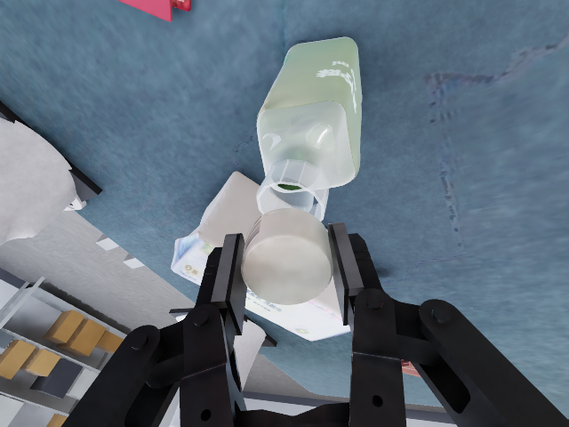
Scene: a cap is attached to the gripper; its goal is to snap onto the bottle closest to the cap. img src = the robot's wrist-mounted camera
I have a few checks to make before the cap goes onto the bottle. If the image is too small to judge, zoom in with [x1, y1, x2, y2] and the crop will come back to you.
[200, 130, 380, 310]
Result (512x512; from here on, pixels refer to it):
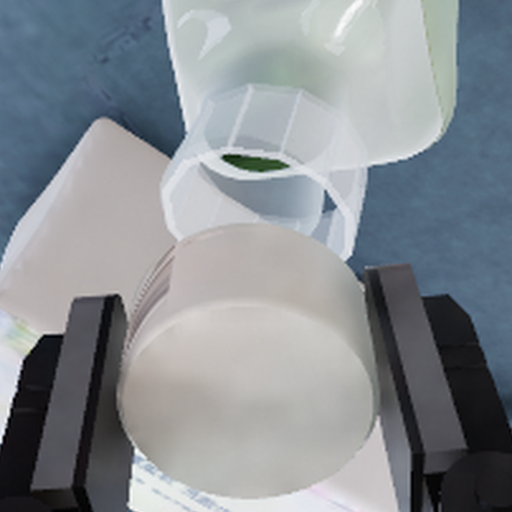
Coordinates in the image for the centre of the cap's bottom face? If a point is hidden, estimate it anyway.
(249, 326)
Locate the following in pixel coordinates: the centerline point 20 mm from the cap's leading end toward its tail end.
(247, 409)
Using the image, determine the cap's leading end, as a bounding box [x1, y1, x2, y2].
[130, 223, 368, 417]
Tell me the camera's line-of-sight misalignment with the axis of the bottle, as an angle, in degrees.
48°
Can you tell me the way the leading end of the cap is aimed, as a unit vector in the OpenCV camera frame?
[0.02, -0.50, 0.87]
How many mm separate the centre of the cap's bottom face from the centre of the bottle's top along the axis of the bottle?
14.3 mm
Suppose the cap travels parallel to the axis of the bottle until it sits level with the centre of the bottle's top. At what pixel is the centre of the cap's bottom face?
(268, 262)
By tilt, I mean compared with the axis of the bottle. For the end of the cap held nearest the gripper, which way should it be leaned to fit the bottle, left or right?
left
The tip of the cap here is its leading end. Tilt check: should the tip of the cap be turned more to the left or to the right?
right
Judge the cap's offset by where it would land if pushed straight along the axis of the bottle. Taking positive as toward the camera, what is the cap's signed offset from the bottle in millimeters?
-8.7 mm
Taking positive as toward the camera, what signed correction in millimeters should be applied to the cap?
+8.7 mm
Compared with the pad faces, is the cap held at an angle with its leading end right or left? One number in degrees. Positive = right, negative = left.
2
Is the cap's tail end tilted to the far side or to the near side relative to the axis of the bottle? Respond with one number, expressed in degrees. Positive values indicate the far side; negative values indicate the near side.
-19
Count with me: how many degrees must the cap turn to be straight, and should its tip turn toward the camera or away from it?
19 degrees, toward the camera.
